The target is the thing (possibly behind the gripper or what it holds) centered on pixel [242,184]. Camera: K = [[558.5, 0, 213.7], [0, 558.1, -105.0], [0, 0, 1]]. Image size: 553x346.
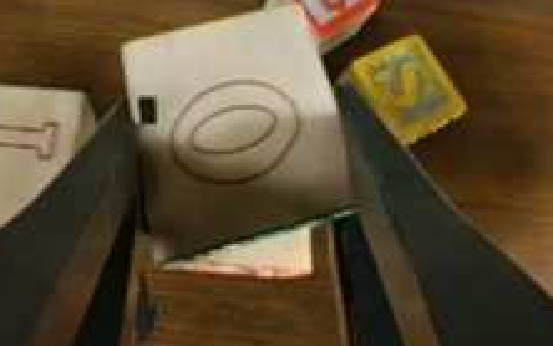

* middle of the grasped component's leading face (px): [232, 152]
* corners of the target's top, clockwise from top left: [181, 106], [306, 117], [312, 274], [166, 263]
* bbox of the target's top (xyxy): [166, 106, 312, 274]
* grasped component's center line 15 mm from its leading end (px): [234, 136]
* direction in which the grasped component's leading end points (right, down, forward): [0.01, 0.55, 0.83]
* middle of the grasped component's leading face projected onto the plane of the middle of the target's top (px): [222, 171]

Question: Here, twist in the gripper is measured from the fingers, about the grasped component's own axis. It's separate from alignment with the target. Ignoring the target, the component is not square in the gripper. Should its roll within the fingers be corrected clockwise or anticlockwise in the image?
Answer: Clockwise

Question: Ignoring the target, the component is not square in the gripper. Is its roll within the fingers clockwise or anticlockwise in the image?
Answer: Anticlockwise

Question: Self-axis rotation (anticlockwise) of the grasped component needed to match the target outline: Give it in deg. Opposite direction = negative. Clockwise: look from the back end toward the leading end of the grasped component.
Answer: -17.4

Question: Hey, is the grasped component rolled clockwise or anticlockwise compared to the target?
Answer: anticlockwise

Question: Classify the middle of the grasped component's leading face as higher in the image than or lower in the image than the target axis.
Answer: higher

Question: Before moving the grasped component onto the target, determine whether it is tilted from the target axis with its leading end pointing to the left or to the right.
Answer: right
